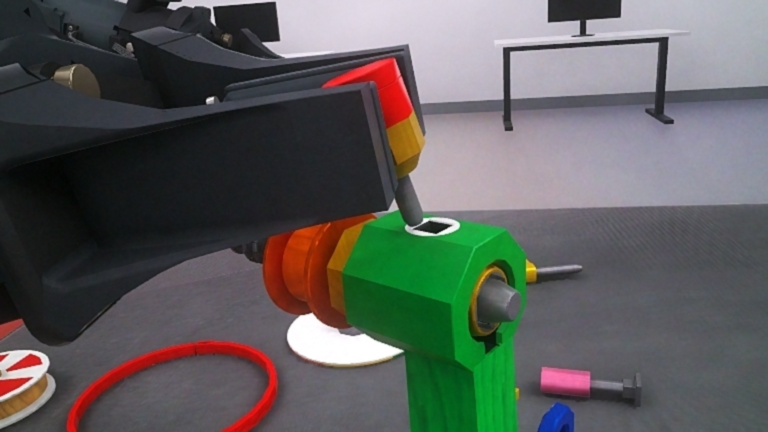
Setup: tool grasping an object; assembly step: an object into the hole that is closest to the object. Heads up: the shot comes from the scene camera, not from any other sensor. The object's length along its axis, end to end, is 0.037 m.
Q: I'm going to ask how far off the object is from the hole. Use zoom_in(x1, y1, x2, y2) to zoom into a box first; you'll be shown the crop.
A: zoom_in(340, 150, 480, 290)
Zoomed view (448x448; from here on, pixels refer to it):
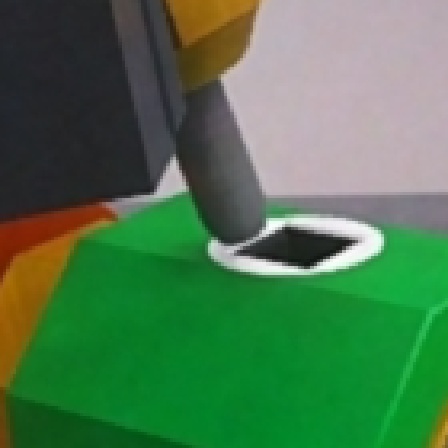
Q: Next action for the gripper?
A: Tilt the object's top 17° to the right and 3° away from the viewer, pivoting on its leading end. Move the object 4 mm to the right and 2 mm away from the viewer. Then slide it straight in.
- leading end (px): (243, 236)
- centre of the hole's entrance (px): (295, 244)
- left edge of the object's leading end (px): (214, 246)
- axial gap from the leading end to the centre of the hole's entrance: 2 mm
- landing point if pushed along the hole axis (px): (245, 257)
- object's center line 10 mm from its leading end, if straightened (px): (236, 103)
